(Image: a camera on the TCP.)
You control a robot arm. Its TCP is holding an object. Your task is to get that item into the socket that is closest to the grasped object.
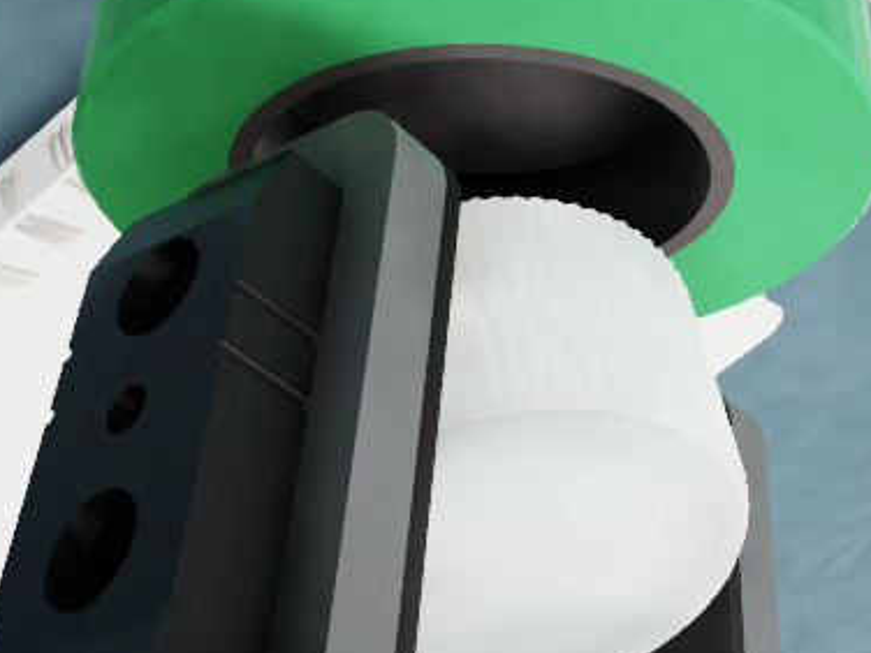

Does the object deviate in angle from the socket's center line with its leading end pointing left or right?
left
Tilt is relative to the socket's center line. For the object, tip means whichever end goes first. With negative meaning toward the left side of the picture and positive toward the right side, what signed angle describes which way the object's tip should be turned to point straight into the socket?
+10°
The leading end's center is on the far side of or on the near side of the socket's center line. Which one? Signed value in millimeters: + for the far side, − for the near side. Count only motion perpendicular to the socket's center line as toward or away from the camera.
3.5
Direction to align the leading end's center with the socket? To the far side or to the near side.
near side
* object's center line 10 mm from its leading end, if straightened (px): (469,497)
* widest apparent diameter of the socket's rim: 460 px
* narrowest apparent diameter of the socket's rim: 227 px
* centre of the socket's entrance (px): (482,184)
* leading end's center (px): (473,359)
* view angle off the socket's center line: 61 deg
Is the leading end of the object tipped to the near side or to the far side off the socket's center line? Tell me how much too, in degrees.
17 deg to the far side
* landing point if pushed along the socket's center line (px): (477,206)
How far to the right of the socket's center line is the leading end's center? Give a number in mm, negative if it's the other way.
-0.4
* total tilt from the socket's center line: 20 deg
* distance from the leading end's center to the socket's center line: 3.5 mm
